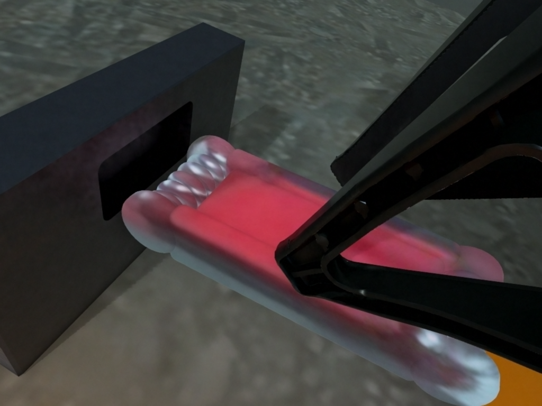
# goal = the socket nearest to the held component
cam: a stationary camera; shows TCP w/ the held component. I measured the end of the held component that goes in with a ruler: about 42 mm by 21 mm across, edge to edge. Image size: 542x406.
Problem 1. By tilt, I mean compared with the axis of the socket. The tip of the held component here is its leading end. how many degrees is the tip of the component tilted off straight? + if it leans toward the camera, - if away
-3°
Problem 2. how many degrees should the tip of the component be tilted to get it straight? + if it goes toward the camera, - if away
+3°
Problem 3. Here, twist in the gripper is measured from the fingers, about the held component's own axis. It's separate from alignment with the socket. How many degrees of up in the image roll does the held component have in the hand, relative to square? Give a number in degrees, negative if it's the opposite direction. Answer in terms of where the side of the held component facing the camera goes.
-4
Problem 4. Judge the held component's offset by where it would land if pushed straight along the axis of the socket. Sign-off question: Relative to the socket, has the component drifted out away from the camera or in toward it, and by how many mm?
Out away from the camera, 7.1 mm
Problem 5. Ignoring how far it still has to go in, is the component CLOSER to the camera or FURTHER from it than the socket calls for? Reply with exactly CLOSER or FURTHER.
FURTHER
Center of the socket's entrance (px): [151, 157]
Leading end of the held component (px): [160, 177]
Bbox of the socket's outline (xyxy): [96, 98, 193, 224]
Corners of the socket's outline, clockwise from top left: [96, 165], [193, 98], [188, 152], [104, 224]
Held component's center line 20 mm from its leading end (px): [211, 201]
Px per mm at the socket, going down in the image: 3.1
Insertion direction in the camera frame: [-0.88, -0.45, 0.16]
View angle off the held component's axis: 62°
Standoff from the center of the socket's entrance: 2.8 mm
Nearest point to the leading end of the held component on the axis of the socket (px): [158, 161]
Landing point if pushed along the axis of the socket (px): [154, 174]
